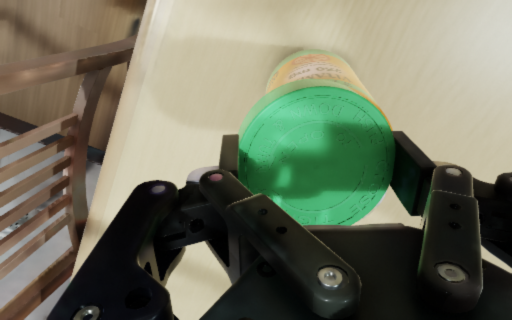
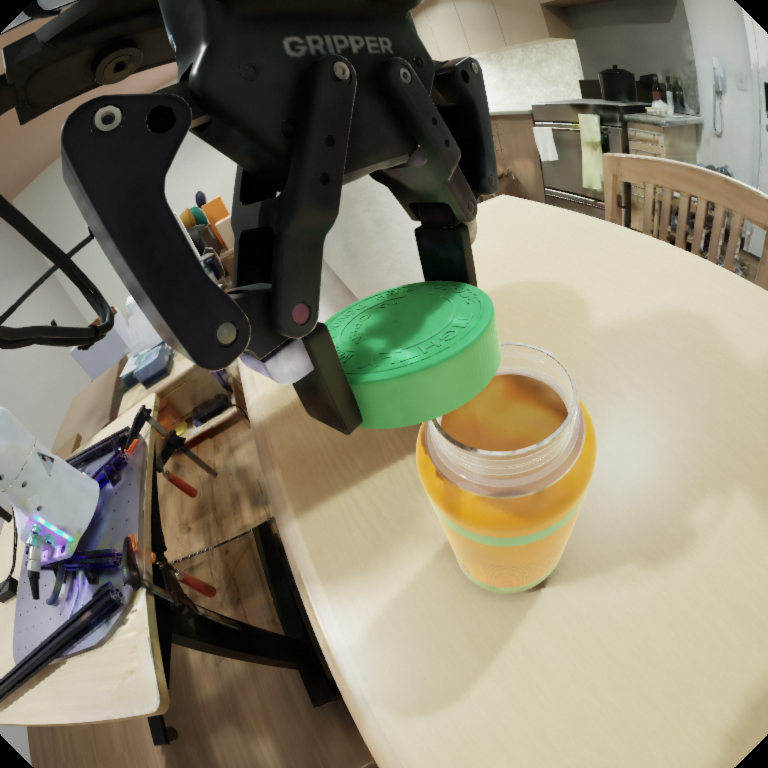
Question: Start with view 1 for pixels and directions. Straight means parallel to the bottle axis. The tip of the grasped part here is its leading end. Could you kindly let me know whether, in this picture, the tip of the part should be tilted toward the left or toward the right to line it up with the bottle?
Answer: The tip should be tilted toward the right.
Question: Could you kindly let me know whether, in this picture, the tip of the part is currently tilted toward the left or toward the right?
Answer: The tip is tilted toward the left.
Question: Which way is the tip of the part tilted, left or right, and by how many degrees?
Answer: Left, 8 degrees
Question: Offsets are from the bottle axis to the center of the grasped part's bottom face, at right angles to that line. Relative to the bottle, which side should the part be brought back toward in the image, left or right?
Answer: Right
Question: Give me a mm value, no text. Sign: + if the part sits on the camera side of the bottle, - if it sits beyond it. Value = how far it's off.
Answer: 32.7
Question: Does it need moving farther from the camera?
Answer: Yes.
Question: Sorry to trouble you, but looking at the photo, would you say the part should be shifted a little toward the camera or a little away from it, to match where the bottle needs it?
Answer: away
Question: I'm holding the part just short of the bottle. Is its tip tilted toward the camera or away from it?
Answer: Away from the camera.
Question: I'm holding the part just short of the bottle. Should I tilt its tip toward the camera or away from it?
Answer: Toward the camera.
